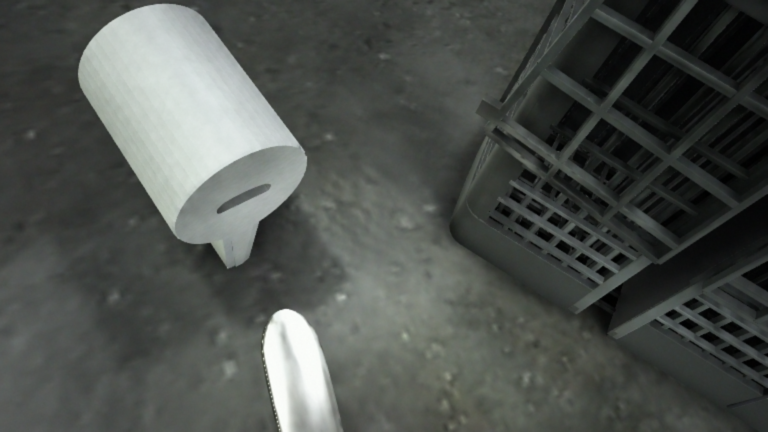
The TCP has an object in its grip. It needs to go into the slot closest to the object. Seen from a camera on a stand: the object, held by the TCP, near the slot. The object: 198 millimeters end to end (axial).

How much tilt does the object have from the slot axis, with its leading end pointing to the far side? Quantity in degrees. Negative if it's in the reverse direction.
6.3
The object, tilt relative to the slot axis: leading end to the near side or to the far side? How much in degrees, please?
6.3 degrees to the far side
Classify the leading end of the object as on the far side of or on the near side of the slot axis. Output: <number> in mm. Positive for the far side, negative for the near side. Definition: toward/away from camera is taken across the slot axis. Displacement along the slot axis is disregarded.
-4.9
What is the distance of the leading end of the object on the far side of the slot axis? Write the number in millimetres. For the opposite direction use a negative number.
-4.9
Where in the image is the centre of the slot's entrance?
(244,196)
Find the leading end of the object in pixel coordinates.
(282,311)
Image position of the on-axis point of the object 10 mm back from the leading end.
(293,357)
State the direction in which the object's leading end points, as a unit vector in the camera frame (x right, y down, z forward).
[-0.29, -0.86, 0.42]
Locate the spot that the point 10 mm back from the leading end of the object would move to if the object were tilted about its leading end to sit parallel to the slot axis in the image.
(308,350)
